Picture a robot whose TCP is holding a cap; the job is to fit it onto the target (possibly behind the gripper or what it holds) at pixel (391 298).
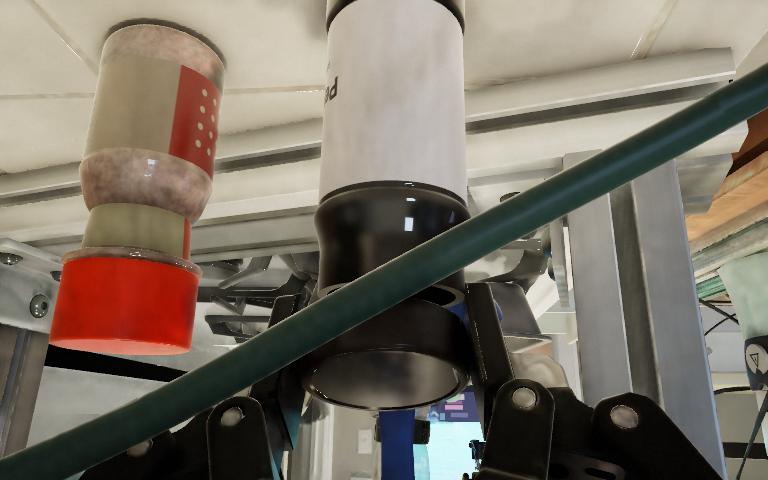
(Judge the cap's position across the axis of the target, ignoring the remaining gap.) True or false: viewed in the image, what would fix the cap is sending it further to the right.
True

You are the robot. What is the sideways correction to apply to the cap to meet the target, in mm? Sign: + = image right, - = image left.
+2 mm

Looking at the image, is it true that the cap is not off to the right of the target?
Yes

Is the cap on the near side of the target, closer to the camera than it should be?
No

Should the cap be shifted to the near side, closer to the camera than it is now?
Yes

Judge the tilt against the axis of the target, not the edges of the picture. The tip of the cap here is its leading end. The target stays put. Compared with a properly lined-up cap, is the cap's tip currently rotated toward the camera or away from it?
The tip is rotated 18° away from the camera.

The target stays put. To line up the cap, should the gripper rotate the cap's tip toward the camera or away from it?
Rotate the tip 18° toward the camera.
